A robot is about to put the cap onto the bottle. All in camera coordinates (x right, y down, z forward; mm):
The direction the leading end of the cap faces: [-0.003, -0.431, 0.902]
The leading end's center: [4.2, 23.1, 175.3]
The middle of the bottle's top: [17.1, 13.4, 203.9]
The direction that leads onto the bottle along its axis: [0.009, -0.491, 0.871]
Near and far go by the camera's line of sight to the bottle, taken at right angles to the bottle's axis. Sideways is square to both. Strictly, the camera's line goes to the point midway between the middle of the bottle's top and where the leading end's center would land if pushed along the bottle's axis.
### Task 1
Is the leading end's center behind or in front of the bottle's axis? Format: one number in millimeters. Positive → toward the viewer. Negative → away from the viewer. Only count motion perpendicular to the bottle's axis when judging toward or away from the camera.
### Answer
6.6

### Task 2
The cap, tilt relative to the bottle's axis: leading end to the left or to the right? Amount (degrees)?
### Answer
Left, 1°

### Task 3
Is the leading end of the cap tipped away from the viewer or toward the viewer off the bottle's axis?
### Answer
Away

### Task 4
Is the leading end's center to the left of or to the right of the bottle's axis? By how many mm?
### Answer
Left, 12.1 mm
